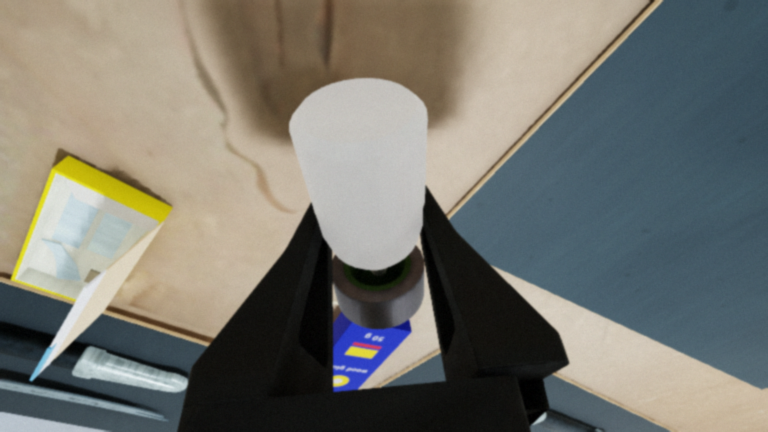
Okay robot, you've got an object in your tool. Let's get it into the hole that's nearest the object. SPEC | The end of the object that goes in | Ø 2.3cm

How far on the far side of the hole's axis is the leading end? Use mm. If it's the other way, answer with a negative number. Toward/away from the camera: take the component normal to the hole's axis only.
-4.1

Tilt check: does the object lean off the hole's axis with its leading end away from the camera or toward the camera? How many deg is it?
away, 7 degrees

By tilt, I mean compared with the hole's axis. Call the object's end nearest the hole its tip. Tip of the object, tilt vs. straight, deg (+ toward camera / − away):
-7°

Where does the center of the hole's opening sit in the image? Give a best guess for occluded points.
(377, 263)

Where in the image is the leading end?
(378, 269)

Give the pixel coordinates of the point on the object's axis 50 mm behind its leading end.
(368, 189)

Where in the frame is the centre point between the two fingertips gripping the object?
(371, 197)

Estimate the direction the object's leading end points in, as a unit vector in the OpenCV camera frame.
[0.06, 0.67, 0.74]

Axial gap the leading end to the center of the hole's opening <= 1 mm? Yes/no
yes

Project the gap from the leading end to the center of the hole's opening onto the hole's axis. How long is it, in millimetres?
0.5 mm

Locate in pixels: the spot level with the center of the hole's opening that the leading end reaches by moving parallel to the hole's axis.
(379, 269)
